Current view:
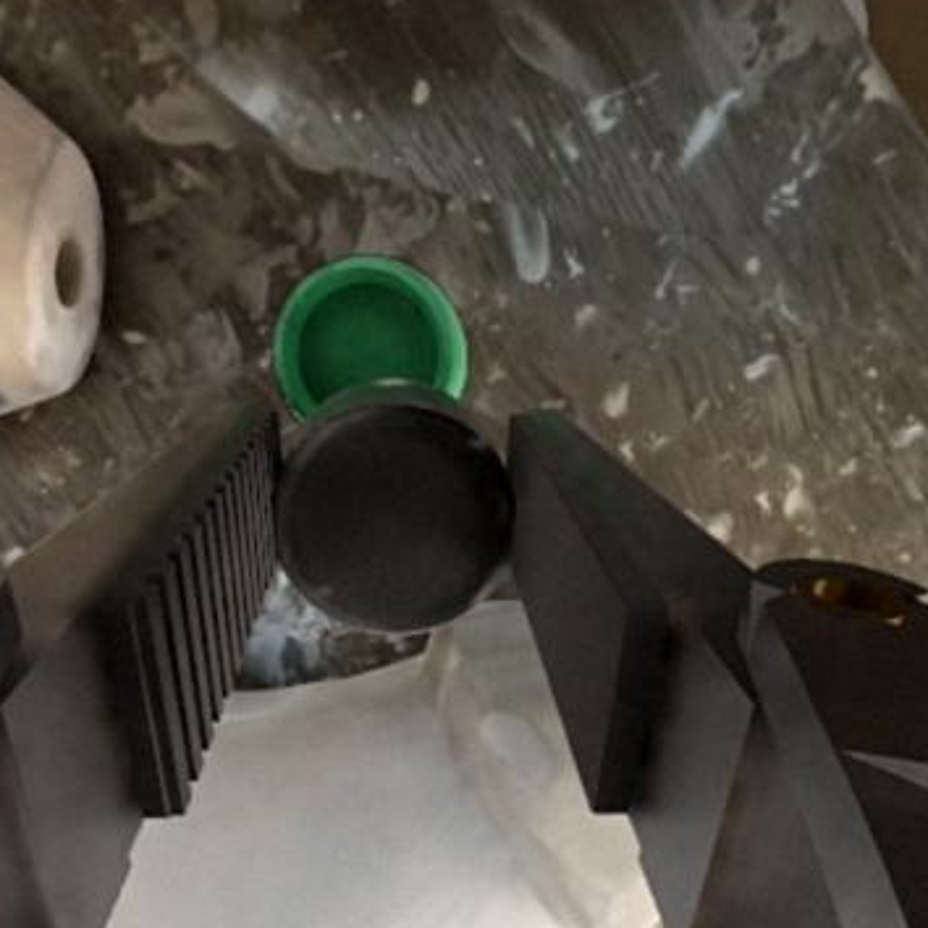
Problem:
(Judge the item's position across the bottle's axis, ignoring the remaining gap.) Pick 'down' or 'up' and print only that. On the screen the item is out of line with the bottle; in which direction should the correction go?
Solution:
up
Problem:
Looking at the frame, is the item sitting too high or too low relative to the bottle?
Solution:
Too low
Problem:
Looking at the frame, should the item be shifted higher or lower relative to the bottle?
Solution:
Higher
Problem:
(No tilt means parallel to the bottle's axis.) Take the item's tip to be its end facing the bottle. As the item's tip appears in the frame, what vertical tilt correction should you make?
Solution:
Tip tilted down
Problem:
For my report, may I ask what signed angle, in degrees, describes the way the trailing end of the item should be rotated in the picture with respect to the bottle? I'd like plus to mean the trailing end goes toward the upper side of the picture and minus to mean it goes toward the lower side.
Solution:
+10°
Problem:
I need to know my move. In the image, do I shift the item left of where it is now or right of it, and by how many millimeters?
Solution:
Left of it, 4 mm
